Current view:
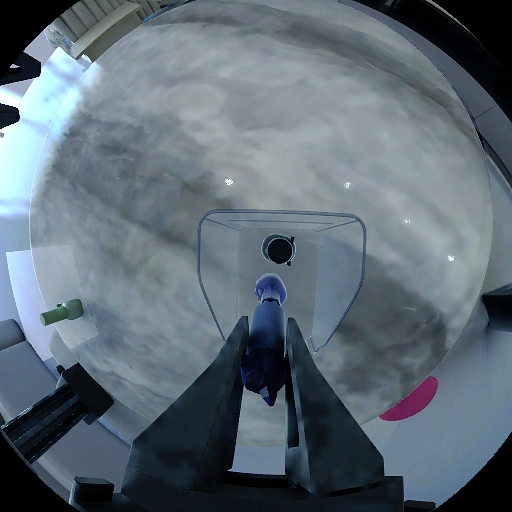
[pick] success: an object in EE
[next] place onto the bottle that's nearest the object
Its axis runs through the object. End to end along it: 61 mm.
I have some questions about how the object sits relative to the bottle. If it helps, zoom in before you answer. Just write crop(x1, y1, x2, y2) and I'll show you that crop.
crop(220, 260, 350, 390)
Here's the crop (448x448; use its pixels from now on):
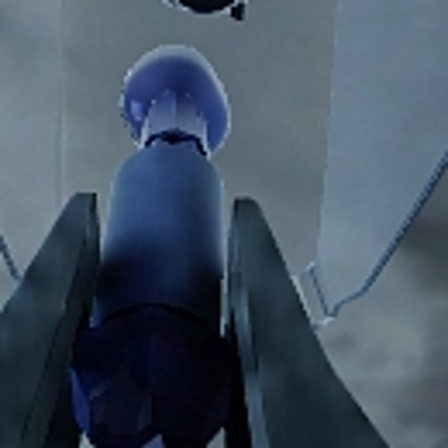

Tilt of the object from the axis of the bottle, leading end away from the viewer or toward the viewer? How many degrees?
Toward, 14°

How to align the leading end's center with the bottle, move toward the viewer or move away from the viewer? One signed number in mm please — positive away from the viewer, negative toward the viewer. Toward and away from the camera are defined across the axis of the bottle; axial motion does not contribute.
3.0

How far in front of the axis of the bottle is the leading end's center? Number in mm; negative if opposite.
3.0

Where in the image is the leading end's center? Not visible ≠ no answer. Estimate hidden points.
(168, 191)

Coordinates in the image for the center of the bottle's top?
(173, 162)

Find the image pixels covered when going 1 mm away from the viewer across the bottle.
4.3

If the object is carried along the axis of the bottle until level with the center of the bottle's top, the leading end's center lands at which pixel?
(171, 149)
